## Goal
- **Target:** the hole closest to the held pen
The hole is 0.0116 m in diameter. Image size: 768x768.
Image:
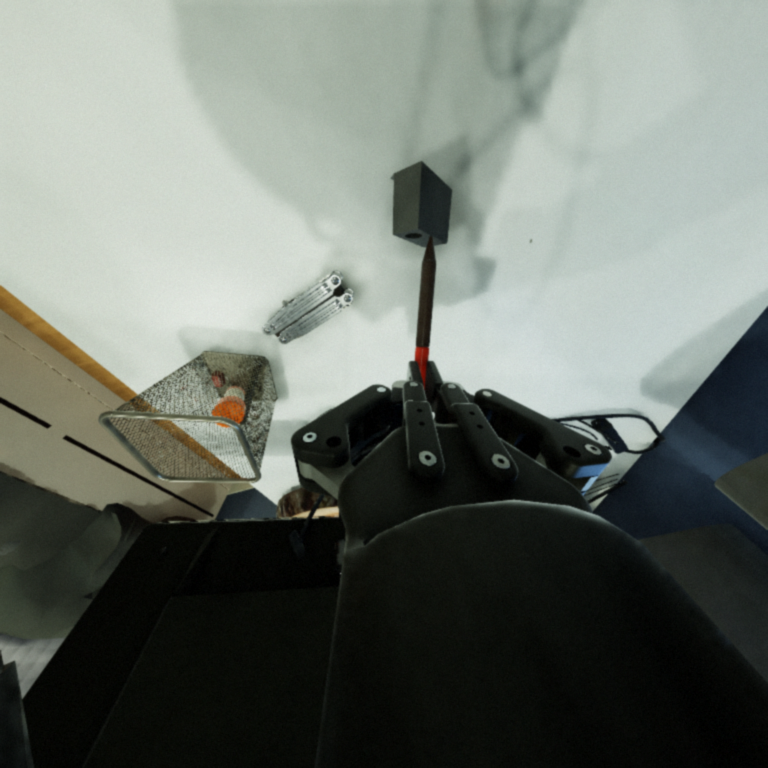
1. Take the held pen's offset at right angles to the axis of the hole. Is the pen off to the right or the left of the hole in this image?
The right
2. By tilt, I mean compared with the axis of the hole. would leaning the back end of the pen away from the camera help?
yes
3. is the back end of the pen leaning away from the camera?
no
